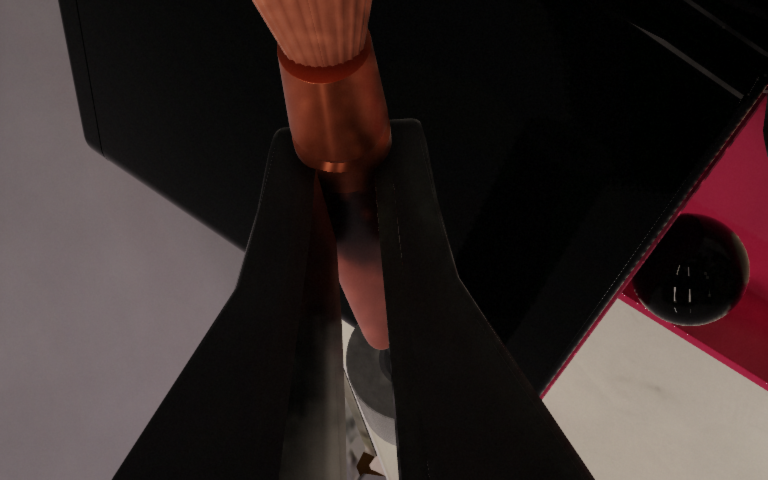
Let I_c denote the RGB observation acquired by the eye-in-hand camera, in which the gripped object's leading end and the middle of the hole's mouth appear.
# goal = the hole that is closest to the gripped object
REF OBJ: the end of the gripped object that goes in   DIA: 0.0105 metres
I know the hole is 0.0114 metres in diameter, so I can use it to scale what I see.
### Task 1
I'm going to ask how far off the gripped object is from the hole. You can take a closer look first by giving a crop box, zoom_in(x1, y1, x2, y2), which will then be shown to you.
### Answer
zoom_in(270, 260, 450, 440)
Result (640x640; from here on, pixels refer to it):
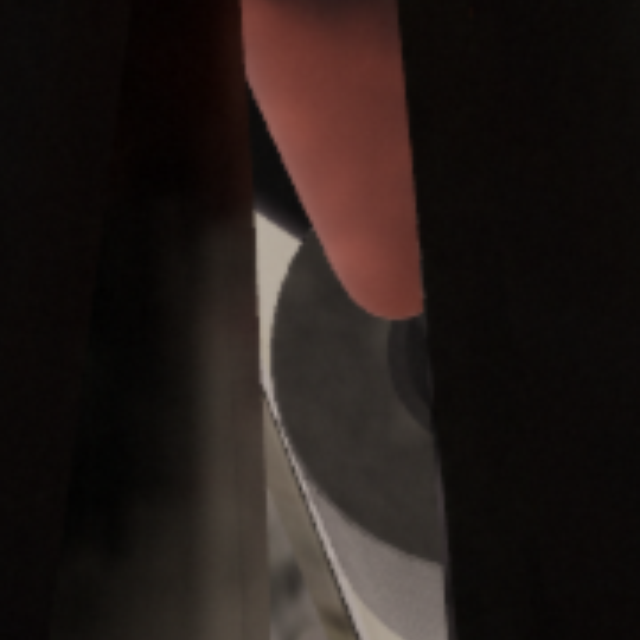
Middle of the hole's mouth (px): [492, 348]
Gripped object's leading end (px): [398, 272]
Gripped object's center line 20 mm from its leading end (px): [374, 146]
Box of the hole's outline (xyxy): [405, 263, 578, 435]
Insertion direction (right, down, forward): [0.04, 0.34, 0.94]

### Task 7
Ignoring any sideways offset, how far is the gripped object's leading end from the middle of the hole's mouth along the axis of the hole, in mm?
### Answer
Unclear when looking along the axis: roughly 14 to 35 mm. A look from the side would settle it.
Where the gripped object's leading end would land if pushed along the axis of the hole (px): [414, 370]
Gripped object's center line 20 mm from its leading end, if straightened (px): [382, 181]

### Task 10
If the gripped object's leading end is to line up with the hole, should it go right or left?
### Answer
Right

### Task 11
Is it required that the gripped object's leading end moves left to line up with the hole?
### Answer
No

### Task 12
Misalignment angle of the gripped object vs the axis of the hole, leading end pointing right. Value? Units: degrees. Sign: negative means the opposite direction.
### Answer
1

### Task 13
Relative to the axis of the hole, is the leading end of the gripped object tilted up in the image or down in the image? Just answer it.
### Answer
Down

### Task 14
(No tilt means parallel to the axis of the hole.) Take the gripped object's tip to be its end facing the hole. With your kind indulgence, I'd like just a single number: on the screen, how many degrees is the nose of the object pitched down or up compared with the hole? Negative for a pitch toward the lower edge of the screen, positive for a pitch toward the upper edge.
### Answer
-5°

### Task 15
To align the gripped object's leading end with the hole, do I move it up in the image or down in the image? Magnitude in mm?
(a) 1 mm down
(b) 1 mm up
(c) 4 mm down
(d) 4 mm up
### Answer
b

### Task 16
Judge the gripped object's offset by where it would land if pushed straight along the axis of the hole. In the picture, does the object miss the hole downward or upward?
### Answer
It misses downward in the picture.
